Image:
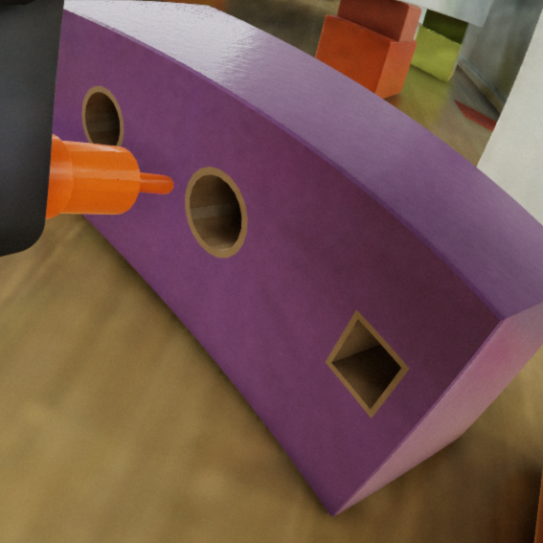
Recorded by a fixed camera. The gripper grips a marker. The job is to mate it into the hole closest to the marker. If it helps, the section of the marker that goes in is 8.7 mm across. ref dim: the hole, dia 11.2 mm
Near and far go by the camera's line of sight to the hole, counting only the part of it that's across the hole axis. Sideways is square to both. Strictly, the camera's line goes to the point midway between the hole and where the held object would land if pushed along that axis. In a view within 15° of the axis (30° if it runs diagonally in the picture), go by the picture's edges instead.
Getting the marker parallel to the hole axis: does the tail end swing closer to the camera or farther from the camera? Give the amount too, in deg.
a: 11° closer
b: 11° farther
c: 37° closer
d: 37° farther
b

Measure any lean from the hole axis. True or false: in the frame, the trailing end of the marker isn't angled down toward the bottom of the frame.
True

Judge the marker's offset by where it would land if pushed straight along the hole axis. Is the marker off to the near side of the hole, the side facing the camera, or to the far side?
near

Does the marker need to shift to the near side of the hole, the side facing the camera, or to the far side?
far
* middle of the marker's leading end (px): (170, 185)
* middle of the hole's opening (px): (214, 212)
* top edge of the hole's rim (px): (206, 174)
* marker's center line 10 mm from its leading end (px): (113, 180)
